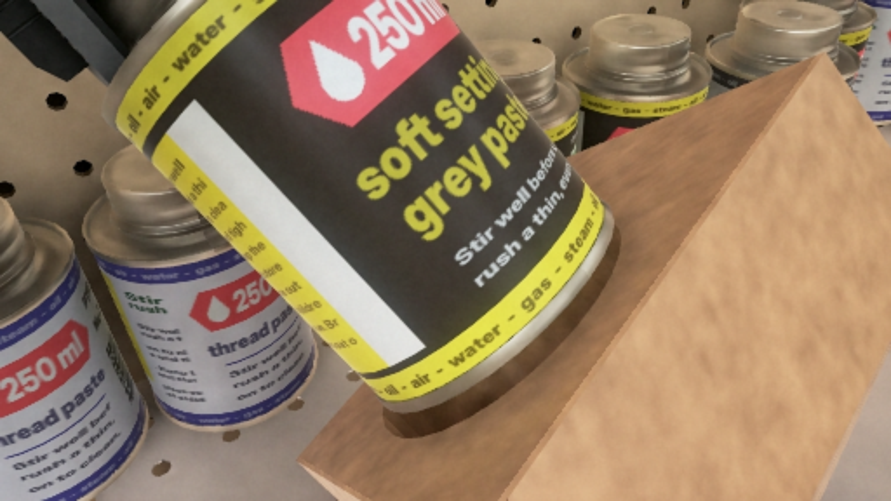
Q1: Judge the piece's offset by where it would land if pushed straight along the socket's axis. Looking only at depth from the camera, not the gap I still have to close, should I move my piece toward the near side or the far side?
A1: Toward the far side.
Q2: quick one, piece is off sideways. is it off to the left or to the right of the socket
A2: to the right
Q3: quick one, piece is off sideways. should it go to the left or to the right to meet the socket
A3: to the left
